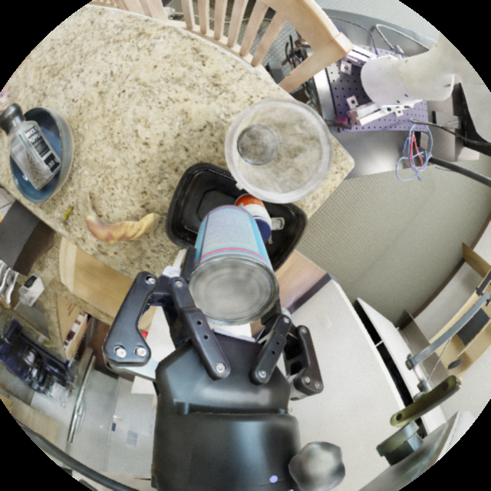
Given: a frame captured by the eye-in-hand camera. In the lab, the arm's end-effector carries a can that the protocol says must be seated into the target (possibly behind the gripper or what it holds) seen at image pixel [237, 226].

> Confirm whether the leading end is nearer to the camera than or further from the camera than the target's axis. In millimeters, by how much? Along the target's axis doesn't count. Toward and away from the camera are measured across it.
nearer, 28 mm

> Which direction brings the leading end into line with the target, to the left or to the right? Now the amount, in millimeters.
right, 13 mm

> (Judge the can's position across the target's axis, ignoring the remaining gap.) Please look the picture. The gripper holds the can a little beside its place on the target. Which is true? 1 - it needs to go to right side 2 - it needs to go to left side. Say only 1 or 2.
1
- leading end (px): [228, 232]
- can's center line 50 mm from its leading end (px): [229, 253]
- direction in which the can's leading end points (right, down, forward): [-0.09, -0.50, 0.86]
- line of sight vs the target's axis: 26 deg
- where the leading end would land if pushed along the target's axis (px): [228, 211]
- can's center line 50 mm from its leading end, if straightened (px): [229, 253]
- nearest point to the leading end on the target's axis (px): [240, 250]
